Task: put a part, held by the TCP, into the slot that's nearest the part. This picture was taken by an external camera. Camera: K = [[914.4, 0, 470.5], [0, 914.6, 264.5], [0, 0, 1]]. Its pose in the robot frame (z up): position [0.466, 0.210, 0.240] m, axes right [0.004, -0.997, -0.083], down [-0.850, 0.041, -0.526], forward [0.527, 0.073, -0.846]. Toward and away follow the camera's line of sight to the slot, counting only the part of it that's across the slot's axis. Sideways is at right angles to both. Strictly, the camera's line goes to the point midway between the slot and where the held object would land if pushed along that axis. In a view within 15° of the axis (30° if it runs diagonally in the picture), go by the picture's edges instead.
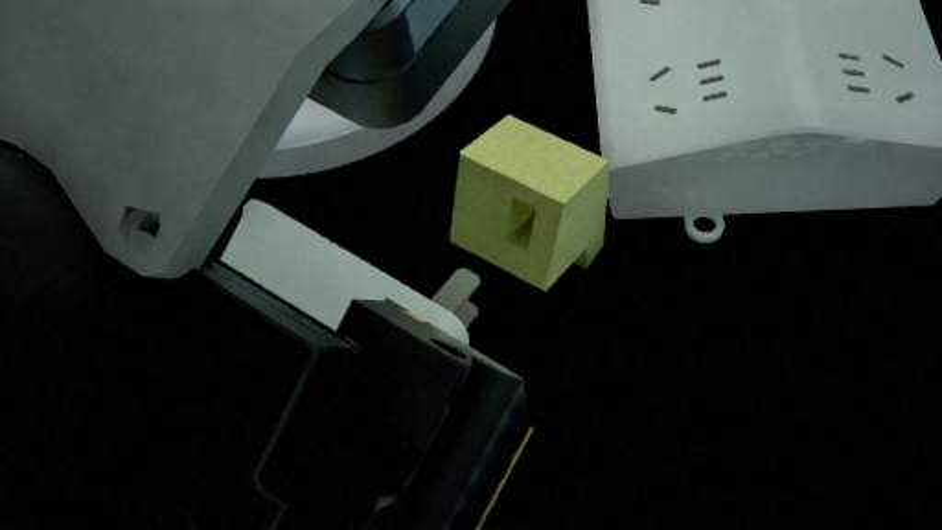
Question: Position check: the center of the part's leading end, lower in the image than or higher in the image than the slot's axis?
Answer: Lower
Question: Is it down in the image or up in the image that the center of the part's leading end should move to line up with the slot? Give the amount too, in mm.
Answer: Up, 3.3 mm
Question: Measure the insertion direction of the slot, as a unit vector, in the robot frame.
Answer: [0.78, -0.53, -0.33]
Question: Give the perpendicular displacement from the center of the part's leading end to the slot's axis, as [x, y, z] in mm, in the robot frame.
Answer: [2.1, 3.8, -1.0]
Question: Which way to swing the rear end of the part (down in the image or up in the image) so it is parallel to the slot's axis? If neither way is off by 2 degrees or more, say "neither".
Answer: Up
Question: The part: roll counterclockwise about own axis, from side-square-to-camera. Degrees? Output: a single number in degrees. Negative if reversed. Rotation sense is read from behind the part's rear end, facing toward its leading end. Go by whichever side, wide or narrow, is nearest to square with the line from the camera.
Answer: 21
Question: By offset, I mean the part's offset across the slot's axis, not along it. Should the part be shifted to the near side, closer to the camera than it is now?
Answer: No
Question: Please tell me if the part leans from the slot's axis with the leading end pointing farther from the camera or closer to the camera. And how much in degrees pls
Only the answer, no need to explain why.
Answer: Closer, 11 degrees
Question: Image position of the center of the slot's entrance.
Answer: (520, 224)
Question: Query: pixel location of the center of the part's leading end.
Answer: (470, 289)
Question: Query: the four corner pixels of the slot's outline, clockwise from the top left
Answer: (512, 196), (536, 208), (527, 251), (505, 240)
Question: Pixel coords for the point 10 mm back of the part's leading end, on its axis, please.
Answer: (446, 317)
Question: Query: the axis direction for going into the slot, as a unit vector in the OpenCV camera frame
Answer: [0.56, -0.51, 0.66]
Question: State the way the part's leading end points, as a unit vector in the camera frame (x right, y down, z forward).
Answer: [0.56, -0.65, 0.51]
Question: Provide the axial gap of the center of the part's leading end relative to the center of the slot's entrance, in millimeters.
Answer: 30.4 mm
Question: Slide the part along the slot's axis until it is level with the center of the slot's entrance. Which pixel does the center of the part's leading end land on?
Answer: (534, 228)
